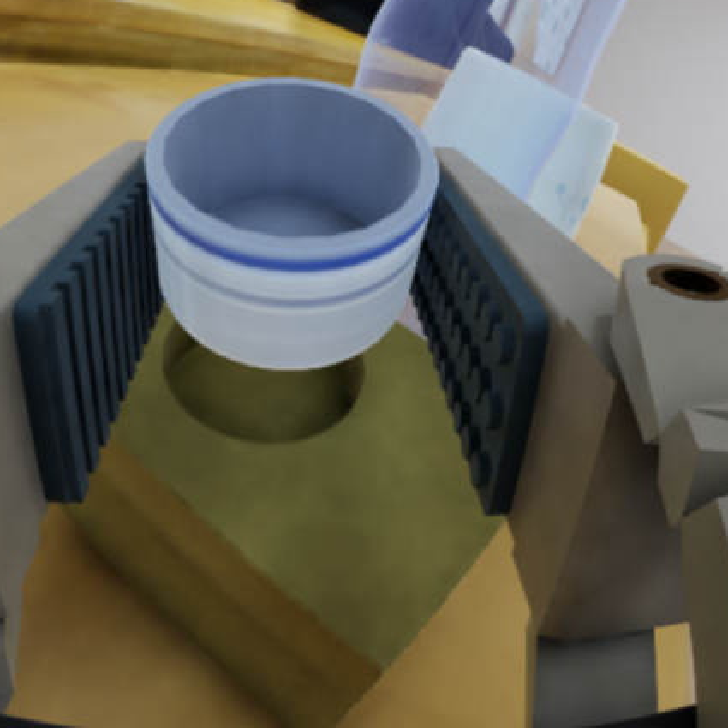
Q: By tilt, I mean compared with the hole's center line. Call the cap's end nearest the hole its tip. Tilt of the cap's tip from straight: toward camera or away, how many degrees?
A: Away, 4°
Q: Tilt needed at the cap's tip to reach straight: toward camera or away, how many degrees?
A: Toward, 4°
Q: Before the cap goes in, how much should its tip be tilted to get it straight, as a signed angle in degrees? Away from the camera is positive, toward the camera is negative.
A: -4°
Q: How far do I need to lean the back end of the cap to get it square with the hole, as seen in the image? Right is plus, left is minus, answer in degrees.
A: 3°
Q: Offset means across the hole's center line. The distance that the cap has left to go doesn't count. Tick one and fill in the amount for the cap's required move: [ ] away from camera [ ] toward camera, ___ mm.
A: Away from camera, 15 mm
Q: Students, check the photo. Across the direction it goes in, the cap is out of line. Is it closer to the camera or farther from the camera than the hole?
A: Closer
